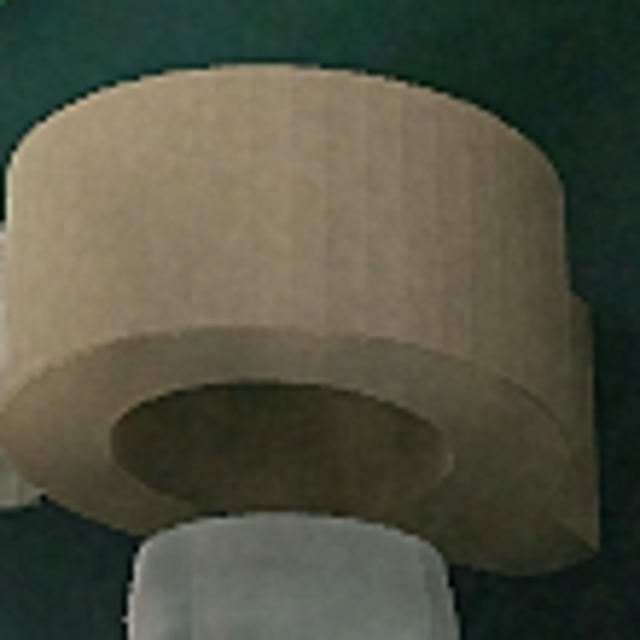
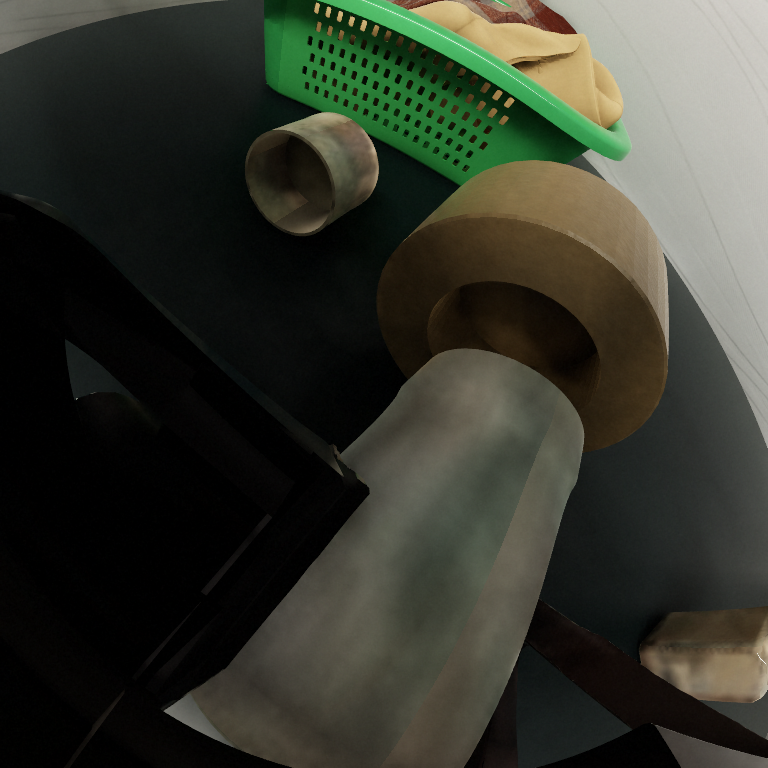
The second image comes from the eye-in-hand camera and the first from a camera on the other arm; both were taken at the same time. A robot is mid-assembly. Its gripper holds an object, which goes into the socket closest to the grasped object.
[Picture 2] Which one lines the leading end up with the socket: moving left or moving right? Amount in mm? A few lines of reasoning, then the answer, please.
Leading end at (499, 415), socket at (509, 360)
Gap along the axis ≈ 19.1 mm
Pushed straight in, it lands at (521, 365)
Its miss has a component of 12.4 px right
Scale that way ≈ 3.47 px/mm
Offset = 12.4 / 3.47 = 3.6 mm
Answer: 3.6 mm left
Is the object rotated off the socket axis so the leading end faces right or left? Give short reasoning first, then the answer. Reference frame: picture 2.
Leading end at (499, 415)
50 mm back along its center line: (394, 589)
If it were straight, that would be at (405, 595)
The difference has a component of 12.5 px left
At about 4.73 px/mm, that's 12.5 / 4.73 = 2.6 mm
Its rear end leans asin(2.6 / 50) = 3° that way, so its leading end points right
Answer: Right
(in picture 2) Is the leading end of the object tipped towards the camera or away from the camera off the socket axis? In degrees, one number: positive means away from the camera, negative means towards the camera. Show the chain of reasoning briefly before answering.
Leading end at (499, 415)
50 mm back along its center line: (394, 589)
If it were straight, that would be at (405, 595)
The difference has a component of 1.7 px away from the camera
At about 0.51 px/mm, that's 1.7 / 0.51 = 3.3 mm
Its rear end leans asin(3.3 / 50) = 4° that way, so its leading end points towards the camera
Answer: -4
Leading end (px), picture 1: (289, 561)
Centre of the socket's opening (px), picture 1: (279, 451)
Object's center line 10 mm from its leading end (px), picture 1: (291, 626)
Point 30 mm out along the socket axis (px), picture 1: (278, 638)
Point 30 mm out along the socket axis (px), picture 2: (470, 443)
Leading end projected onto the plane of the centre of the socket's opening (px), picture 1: (290, 444)
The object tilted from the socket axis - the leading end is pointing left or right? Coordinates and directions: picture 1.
Left
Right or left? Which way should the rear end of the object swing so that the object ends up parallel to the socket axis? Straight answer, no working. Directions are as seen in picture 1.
Left
